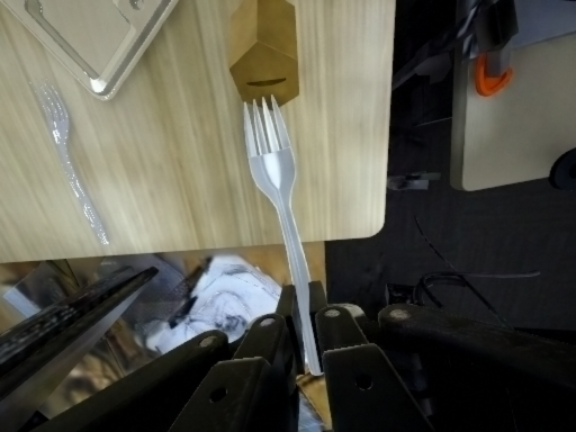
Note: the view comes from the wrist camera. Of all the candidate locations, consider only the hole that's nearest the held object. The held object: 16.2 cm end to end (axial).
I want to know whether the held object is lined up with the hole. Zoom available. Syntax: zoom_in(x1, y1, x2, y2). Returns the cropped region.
zoom_in(170, 50, 370, 250)
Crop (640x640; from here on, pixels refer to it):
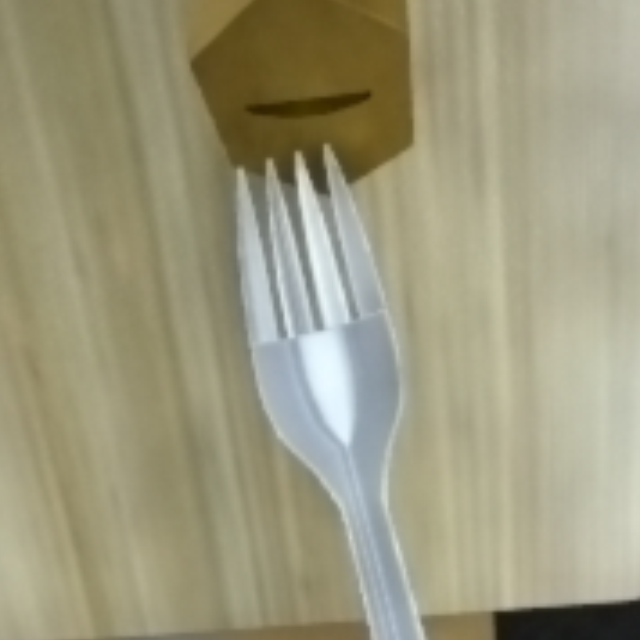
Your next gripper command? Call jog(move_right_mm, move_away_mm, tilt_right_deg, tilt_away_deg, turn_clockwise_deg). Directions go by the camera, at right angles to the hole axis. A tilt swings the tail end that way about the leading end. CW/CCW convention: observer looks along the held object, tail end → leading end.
jog(5.0, -6.2, -12, -6, 0)
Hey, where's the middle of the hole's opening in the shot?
[309, 107]
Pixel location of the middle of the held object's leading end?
[282, 154]
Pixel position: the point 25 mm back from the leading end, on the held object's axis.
[309, 276]
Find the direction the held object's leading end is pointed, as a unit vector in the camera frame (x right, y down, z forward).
[-0.22, -0.97, 0.09]
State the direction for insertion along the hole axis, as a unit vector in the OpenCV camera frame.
[-0.03, -0.98, 0.21]
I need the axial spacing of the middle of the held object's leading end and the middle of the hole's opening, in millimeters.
4.5 mm
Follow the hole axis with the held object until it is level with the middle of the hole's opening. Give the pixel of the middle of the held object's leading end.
[282, 135]
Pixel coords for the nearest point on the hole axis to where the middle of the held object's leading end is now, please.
[309, 127]
